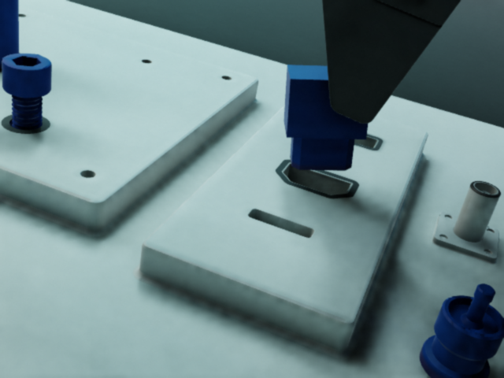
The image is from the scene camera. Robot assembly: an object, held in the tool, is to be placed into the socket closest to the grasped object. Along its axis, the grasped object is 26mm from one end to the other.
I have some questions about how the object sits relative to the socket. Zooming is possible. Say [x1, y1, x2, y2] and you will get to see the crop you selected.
[190, 50, 380, 240]
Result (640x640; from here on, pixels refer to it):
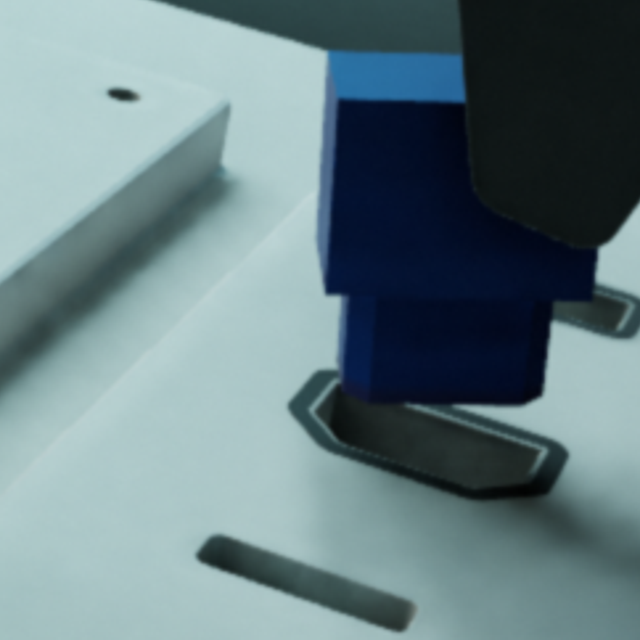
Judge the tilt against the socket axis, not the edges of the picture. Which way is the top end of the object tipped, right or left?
It's tipped left.
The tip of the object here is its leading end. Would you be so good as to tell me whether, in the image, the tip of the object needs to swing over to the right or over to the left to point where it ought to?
It needs to swing 8° over to the left.
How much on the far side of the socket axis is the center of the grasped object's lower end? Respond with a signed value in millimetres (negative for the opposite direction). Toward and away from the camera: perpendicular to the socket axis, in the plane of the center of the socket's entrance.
0
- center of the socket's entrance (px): (423, 438)
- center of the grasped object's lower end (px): (439, 384)
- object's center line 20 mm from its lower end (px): (460, 154)
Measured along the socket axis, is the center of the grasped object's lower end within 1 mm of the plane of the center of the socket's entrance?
no
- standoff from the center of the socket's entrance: 5 mm
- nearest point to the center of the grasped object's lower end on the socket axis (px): (437, 382)
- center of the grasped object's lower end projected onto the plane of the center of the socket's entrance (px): (425, 439)
